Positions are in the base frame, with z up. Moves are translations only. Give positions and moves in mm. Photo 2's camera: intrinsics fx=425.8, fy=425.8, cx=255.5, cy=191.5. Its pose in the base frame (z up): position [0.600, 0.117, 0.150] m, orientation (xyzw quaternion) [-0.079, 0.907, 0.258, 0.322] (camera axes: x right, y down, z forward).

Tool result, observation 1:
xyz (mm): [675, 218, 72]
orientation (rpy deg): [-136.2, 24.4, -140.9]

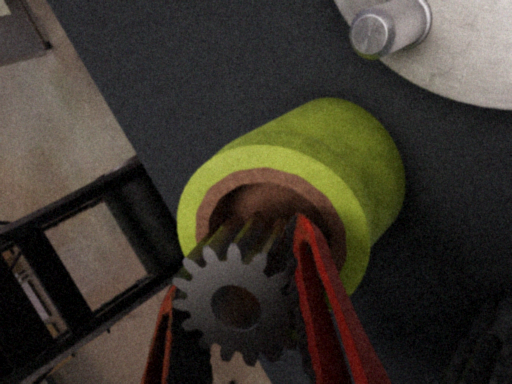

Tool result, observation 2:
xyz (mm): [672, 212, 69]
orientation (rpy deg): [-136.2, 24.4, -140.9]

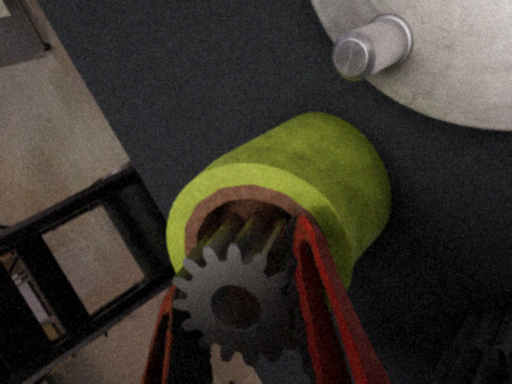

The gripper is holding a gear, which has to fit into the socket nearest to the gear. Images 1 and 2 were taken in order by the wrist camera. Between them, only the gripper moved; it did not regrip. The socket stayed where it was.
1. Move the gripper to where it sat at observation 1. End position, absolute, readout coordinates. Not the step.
[675, 218, 72]

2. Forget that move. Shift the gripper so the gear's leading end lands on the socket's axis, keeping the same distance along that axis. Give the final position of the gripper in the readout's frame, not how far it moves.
[674, 209, 70]

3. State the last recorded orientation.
[-136.2, 24.4, -140.9]
